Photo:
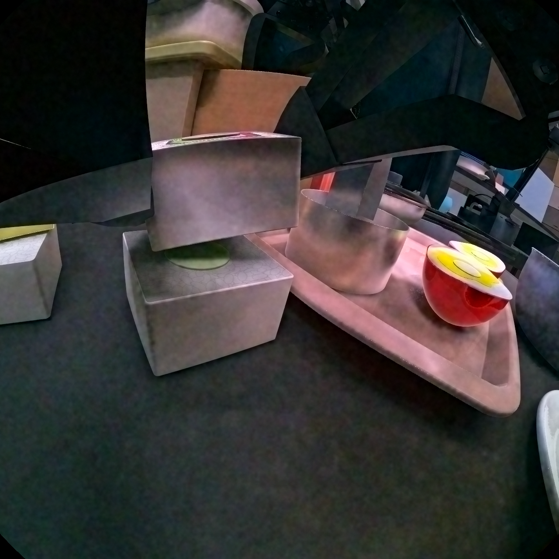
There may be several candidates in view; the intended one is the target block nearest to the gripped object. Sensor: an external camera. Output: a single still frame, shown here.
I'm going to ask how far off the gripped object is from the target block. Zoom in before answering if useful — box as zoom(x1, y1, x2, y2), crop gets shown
zoom(80, 110, 380, 410)
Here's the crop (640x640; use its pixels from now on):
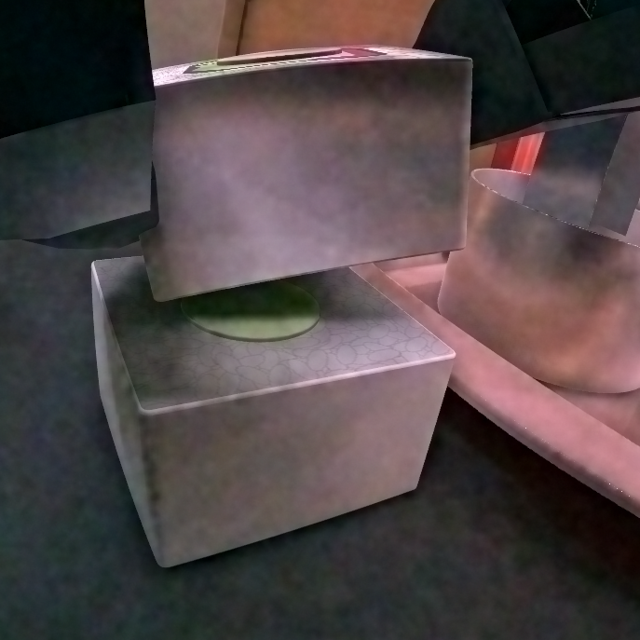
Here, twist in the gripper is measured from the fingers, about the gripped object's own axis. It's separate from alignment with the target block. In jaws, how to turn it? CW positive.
-16°
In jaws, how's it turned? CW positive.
+16°
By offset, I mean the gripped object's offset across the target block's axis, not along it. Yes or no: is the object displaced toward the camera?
No
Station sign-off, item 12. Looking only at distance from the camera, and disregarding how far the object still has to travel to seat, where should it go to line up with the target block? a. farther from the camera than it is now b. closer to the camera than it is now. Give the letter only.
b
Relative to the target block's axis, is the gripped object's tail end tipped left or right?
left
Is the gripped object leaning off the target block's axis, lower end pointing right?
yes
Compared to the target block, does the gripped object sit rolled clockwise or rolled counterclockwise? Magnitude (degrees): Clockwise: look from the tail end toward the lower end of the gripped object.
16° clockwise
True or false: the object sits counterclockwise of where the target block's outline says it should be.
False.
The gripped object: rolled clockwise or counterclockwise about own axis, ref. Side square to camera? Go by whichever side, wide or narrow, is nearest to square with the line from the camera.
counterclockwise
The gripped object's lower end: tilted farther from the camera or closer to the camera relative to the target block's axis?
farther
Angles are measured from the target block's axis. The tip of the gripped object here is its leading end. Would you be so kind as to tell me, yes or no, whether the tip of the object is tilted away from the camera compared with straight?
Yes
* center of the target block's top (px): [256, 297]
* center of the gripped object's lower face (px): [292, 222]
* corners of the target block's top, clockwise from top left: [88, 256], [321, 240], [463, 350], [138, 410]
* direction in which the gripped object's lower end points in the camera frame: [-0.01, 0.82, 0.58]
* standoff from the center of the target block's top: 0.6 cm
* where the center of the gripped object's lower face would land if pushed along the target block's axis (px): [286, 265]
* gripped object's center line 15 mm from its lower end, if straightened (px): [310, 118]
